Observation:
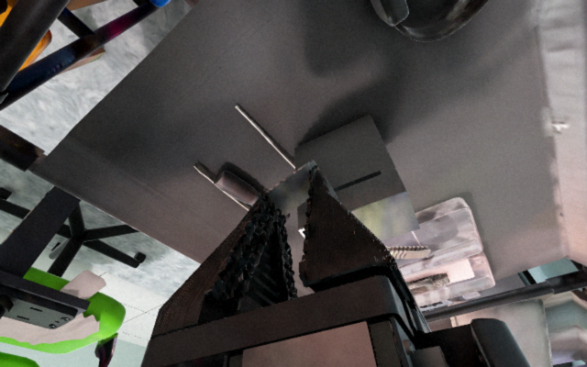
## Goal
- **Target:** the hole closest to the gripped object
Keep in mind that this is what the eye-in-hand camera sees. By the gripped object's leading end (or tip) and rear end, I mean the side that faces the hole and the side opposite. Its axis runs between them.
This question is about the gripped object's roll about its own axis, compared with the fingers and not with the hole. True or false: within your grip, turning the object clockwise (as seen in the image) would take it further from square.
False
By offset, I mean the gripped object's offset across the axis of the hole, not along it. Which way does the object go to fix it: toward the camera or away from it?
Away from the camera, 12.7 mm.
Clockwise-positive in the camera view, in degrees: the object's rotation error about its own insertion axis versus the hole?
-22°
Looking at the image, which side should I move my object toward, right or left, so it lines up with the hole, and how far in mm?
Right, 29.8 mm
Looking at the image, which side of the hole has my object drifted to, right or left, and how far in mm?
Left, 29.8 mm
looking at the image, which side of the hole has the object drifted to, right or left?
left
